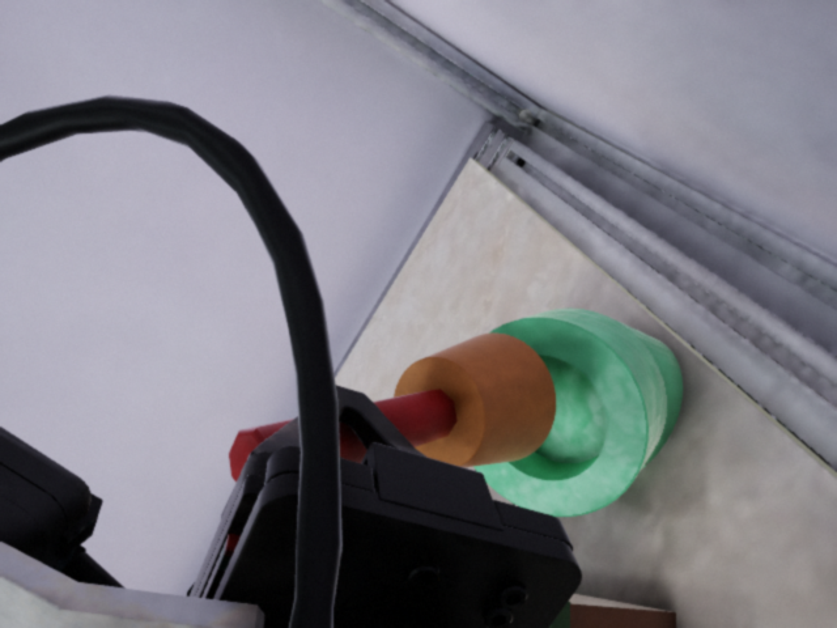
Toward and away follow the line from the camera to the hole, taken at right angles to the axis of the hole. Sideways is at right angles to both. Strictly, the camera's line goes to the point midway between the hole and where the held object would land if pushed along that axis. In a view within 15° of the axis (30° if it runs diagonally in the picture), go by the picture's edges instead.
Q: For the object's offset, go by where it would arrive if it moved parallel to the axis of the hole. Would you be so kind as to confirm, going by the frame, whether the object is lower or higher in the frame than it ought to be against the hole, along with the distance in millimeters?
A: Higher, 21 mm
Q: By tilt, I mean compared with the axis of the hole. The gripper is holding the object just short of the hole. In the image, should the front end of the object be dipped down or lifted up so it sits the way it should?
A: up
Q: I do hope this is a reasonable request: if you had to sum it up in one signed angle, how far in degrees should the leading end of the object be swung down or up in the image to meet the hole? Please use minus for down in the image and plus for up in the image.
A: +7°
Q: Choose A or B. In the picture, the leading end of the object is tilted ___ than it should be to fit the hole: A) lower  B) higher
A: A
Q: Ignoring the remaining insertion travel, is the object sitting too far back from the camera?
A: Yes.
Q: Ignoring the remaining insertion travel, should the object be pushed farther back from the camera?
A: No.
